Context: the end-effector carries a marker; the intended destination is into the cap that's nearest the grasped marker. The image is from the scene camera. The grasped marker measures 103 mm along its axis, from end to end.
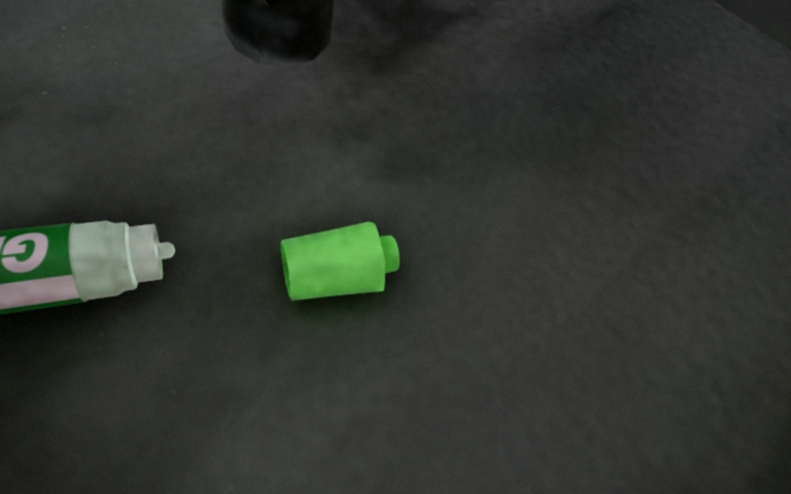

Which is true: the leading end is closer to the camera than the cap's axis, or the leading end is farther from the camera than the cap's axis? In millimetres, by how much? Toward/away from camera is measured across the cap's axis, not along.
Hard to tell from this view: probably between 5 mm closer and 7 mm farther. I'd look again from closer, or from another side.
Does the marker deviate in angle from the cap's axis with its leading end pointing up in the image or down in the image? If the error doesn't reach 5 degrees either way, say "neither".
neither
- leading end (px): (175, 249)
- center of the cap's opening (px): (286, 270)
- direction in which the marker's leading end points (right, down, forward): [0.95, -0.13, 0.29]
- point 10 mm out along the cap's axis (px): (244, 277)
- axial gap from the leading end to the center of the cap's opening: 24 mm
